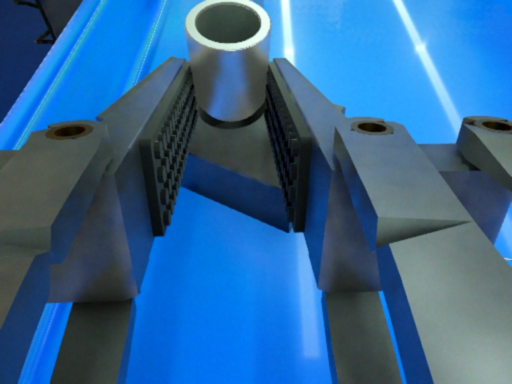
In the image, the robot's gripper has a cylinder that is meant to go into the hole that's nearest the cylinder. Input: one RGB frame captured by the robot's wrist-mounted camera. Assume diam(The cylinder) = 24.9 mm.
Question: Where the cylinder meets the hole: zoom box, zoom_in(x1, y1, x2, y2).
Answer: zoom_in(90, 0, 390, 300)
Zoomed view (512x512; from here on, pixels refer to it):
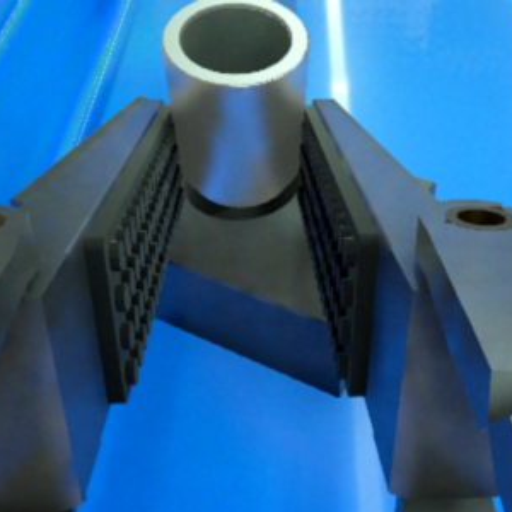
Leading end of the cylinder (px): [240, 170]
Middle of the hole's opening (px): [241, 181]
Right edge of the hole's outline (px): [299, 175]
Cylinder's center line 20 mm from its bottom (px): [237, 91]
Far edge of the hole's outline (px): [238, 146]
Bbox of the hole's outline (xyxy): [183, 146, 299, 220]
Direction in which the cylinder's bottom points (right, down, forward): [-0.03, 0.51, 0.86]
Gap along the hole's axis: 12 mm
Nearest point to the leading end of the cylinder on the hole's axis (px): [237, 138]
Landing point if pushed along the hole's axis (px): [245, 213]
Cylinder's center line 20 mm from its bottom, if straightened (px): [230, 81]
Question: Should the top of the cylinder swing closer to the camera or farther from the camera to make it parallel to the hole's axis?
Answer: Farther
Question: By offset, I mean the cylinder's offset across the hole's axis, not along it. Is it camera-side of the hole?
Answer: Yes.
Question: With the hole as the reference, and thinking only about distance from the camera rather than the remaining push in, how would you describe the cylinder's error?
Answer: Closer to the camera than the target
